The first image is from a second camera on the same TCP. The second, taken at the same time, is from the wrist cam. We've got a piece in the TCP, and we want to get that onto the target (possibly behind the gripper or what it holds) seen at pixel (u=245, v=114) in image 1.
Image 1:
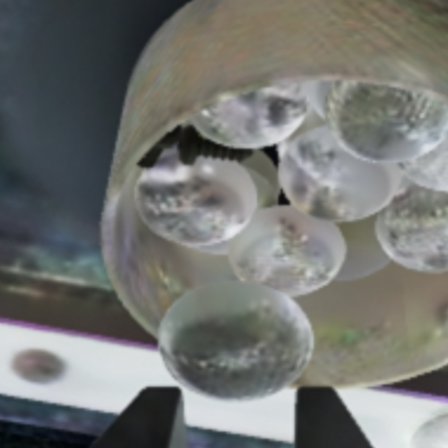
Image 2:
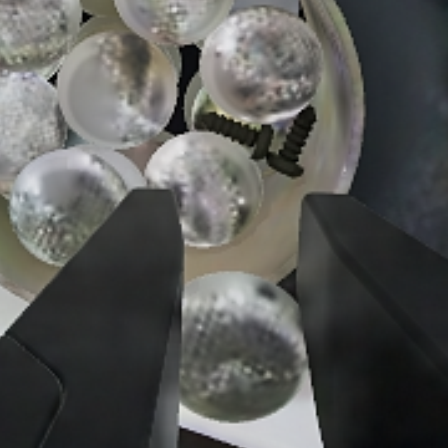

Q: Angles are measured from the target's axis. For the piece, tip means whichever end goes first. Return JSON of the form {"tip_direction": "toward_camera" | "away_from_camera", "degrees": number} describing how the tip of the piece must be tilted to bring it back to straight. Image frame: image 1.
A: {"tip_direction": "toward_camera", "degrees": 5}

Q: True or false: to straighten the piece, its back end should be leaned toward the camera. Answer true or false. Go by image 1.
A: false

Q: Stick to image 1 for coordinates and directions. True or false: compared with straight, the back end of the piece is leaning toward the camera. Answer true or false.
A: true
